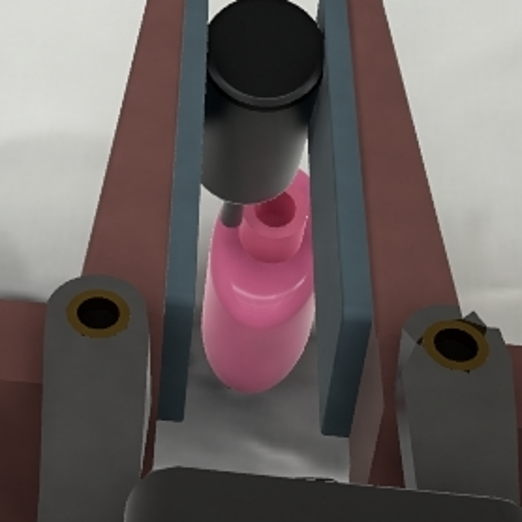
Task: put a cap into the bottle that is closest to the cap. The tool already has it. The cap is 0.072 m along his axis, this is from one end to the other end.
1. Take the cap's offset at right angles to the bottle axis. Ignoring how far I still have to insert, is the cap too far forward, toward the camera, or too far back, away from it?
It's too far forward.
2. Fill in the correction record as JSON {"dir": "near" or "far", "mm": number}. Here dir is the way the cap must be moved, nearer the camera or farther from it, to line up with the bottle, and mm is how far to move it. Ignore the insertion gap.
{"dir": "far", "mm": 3.3}
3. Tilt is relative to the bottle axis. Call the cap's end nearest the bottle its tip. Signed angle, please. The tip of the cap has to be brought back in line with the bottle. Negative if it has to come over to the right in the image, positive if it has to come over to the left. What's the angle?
-1.7°
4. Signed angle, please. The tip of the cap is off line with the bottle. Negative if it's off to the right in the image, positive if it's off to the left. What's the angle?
1.7°
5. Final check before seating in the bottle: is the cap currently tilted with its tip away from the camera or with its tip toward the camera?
It is tilted with its tip 7.4° away from the camera.
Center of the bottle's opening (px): (274, 208)
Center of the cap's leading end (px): (231, 216)
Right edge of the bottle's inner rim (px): (296, 211)
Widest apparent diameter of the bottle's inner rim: 42 px
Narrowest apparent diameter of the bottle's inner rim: 38 px
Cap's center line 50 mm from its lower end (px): (252, 111)
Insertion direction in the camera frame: [0.04, 0.54, 0.84]
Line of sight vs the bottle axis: 25.1°
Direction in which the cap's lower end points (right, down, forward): [0.04, 0.43, 0.90]
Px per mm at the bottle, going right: 5.9
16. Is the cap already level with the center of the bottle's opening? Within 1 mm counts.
Yes
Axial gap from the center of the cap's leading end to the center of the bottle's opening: 1.0 mm
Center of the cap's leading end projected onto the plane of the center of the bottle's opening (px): (231, 219)
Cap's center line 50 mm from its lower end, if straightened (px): (247, 69)
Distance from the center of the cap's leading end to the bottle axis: 7.8 mm
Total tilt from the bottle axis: 7.6°
